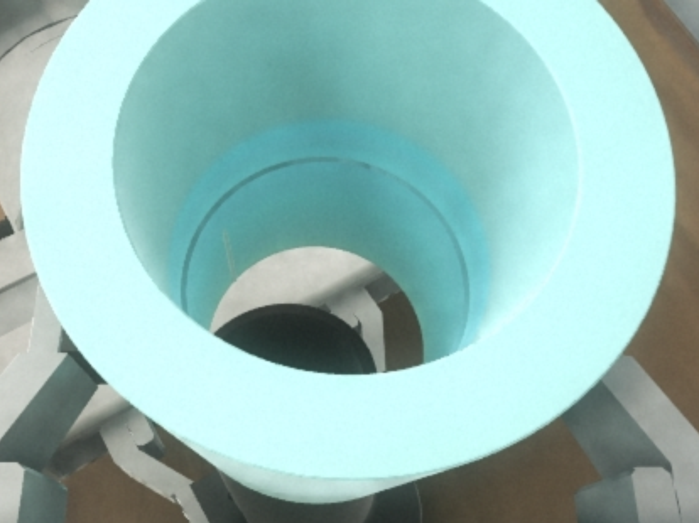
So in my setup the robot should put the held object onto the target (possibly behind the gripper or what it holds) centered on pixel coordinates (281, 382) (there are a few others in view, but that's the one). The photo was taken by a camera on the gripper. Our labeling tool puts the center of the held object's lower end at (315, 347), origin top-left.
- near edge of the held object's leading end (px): (338, 502)
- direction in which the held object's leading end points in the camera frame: [0.01, 0.28, 0.96]
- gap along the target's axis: 16 mm
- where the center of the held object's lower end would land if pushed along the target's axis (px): (319, 381)
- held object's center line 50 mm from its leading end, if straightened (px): (298, 179)
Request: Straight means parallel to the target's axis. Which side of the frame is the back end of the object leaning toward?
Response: Right
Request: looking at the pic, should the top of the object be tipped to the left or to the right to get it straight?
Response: left
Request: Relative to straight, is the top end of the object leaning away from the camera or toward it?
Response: It leans 16 degrees toward the camera.
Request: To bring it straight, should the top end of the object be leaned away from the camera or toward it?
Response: Lean it 16 degrees away from the camera.
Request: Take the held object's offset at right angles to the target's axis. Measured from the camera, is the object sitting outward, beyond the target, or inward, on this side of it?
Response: Inward
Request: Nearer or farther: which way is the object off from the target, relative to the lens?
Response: Nearer
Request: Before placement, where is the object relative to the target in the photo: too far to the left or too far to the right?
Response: It's too far to the right.
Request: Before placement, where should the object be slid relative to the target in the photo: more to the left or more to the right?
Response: It should be slid more to the left.
